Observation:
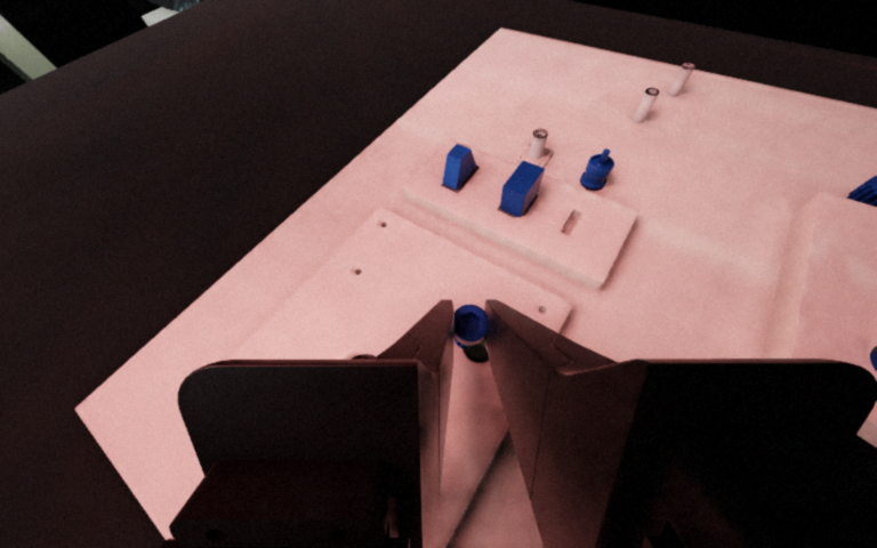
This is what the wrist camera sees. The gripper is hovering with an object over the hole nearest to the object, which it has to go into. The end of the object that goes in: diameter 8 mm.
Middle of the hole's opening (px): x=478, y=347
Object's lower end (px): x=464, y=338
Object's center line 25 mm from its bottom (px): x=469, y=324
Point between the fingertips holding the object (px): x=464, y=314
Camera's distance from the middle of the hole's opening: 13.3 cm
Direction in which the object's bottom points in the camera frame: [0.00, 0.38, 0.92]
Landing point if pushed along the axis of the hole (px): x=464, y=340
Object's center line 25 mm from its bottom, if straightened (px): x=463, y=315
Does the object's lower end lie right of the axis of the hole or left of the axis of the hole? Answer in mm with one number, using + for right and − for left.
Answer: -6.0
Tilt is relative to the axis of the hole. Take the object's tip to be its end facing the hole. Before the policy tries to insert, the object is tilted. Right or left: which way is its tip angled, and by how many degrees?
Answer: Left, 5 degrees
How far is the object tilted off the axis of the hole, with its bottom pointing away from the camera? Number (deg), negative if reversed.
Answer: +7
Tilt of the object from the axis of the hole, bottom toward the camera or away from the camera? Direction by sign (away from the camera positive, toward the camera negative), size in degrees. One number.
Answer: +7
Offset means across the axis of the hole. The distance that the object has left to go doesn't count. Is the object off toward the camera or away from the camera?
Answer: away from the camera
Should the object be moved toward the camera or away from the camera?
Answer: toward the camera
